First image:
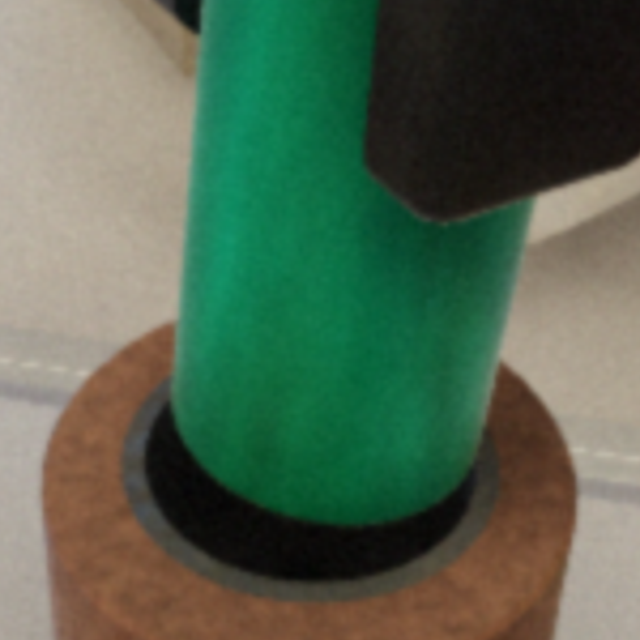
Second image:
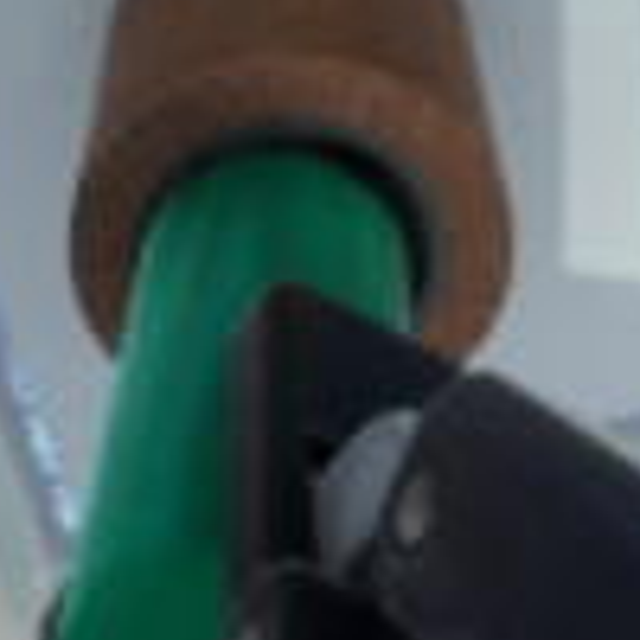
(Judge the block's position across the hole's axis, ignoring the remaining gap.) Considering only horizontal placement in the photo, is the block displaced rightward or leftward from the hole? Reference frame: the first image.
It's displaced rightward.

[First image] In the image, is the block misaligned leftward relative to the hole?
No

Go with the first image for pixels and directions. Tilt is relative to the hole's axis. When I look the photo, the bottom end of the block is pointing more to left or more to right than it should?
left

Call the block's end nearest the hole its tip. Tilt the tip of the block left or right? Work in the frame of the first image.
Right

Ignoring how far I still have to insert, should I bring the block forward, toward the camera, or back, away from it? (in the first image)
I should bring it forward.

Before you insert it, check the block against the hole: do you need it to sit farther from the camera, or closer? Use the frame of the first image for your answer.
Closer

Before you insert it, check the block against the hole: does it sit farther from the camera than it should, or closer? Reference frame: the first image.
Farther
